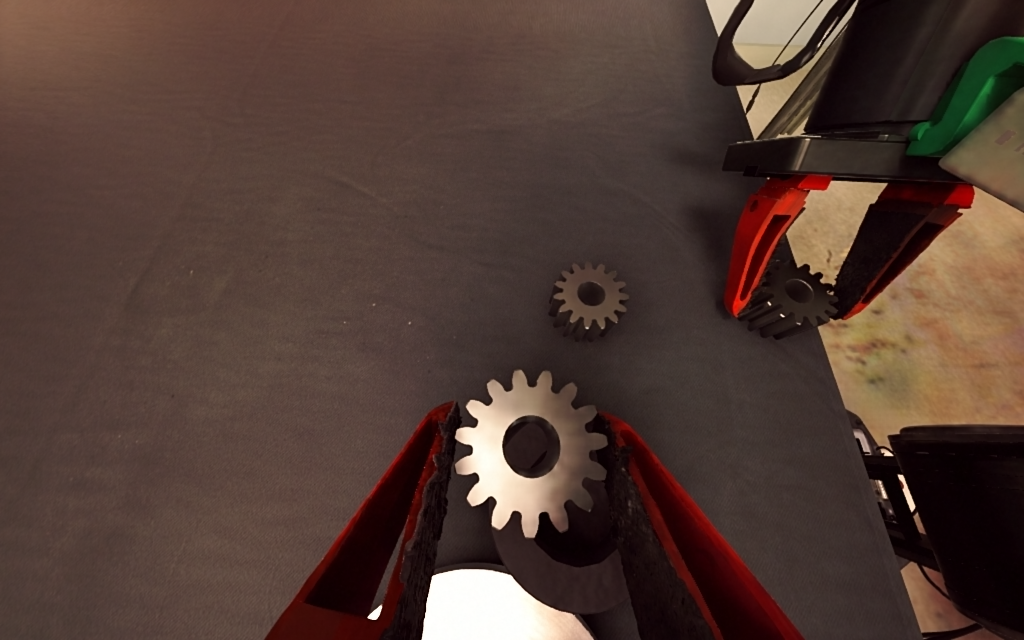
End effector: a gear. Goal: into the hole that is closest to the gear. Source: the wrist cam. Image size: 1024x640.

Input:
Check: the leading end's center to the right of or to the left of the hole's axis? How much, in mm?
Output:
21 mm left

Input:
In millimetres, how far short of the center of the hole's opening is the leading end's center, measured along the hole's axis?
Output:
Hard to tell when looking along the axis: probably 19 to 35 mm. A look from the side would help.

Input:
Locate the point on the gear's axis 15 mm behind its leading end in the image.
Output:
(528, 445)

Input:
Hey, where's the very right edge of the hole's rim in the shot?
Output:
(629, 501)

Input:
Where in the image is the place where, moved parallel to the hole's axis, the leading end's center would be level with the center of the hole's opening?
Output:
(522, 443)

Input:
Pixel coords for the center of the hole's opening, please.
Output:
(575, 501)

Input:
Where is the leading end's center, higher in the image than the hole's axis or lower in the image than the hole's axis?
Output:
Higher

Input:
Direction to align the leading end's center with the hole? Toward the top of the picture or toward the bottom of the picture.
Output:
Down
